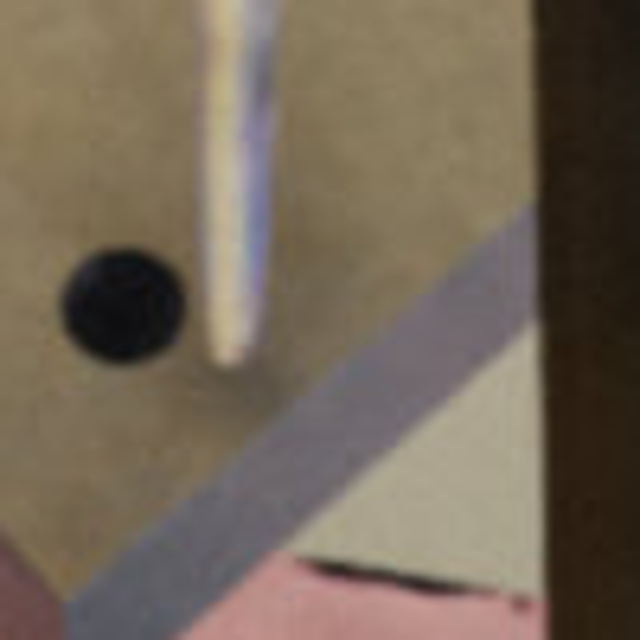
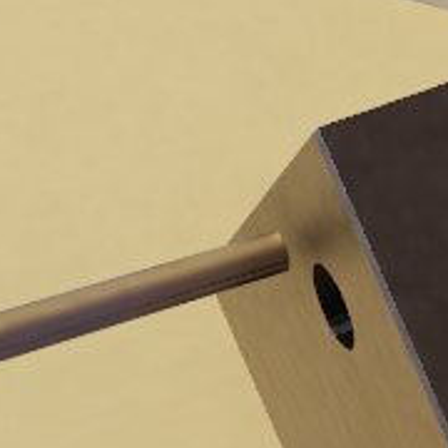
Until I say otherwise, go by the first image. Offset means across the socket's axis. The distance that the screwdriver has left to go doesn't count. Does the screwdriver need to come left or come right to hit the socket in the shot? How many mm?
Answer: Left, 7 mm

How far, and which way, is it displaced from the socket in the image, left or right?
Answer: 7 mm right

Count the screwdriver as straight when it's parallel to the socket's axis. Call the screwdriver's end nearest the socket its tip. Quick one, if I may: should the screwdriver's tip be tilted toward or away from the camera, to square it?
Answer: Toward

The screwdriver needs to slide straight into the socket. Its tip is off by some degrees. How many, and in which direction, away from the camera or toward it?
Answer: 5 degrees, away from the camera.

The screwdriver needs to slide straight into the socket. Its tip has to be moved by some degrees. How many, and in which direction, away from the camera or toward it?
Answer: 5 degrees, toward the camera.

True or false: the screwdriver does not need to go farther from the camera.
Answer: False
